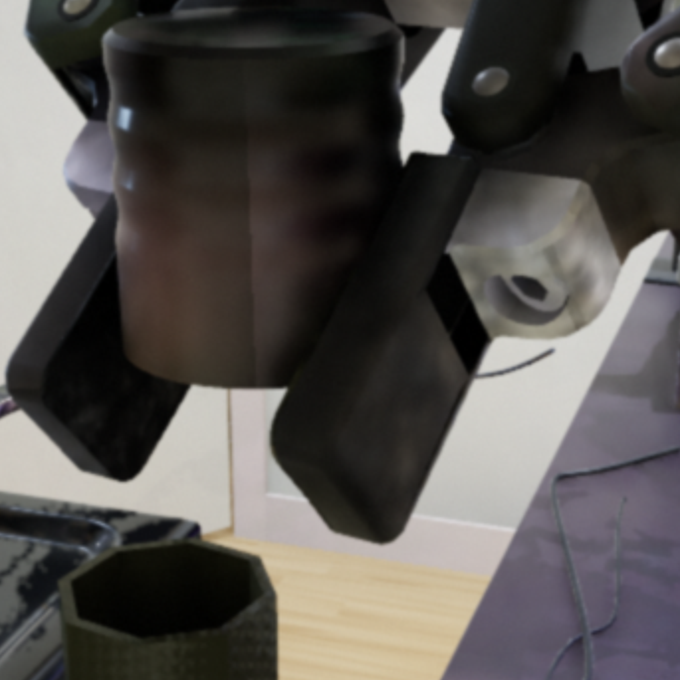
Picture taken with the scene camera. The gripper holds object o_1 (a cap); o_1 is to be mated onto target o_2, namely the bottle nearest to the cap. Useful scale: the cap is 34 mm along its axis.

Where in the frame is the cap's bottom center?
(264, 339)
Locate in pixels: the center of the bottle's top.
(166, 588)
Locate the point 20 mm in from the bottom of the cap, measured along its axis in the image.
(258, 161)
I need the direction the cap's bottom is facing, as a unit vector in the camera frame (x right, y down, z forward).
[0.00, 0.94, 0.35]
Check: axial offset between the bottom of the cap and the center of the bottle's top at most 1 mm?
No
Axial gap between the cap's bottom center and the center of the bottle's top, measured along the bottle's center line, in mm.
29.8 mm
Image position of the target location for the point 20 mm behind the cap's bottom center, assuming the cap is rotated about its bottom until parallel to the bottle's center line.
(261, 162)
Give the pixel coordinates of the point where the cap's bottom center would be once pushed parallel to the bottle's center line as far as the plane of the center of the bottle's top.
(269, 578)
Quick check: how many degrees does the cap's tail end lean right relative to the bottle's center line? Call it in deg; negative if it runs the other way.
-1
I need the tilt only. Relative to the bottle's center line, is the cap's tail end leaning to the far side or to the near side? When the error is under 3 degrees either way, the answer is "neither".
neither
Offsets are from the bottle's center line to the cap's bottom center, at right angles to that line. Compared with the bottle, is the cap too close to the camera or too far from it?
Too far
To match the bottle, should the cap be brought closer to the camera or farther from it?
Closer
